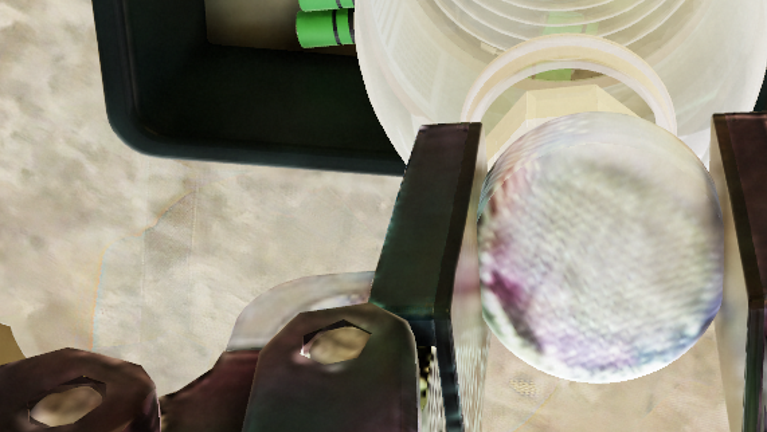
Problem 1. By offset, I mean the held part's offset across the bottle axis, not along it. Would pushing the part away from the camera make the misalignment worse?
No
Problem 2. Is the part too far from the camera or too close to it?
Too close to the camera, by 3.4 mm.
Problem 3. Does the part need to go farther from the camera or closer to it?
Farther from the camera, by 3.4 mm.
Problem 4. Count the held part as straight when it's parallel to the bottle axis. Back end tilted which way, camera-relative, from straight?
Toward the camera.
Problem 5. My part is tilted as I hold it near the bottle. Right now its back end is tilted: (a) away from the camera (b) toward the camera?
b
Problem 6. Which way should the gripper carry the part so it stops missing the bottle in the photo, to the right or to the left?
It should carry it to the left.
